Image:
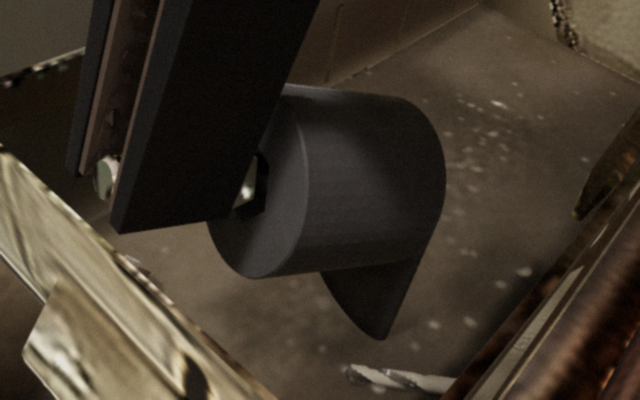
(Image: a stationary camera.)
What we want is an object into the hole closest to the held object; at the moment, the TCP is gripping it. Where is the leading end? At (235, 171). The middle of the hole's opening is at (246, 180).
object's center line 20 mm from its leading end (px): (162, 176)
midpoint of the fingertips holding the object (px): (149, 189)
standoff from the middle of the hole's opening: 1.3 mm
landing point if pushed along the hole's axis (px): (240, 171)

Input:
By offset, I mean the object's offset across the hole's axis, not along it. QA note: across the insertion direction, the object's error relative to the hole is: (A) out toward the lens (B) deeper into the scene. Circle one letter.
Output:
B

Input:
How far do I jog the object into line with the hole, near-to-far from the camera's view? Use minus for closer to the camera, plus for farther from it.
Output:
-2.6 mm

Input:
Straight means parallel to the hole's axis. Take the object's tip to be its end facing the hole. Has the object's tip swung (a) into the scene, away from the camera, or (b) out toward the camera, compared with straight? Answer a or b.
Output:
a

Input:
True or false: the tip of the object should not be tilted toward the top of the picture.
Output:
True

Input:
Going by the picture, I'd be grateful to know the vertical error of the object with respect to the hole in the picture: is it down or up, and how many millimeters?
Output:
Up, 2.0 mm

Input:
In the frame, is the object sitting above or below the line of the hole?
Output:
Above
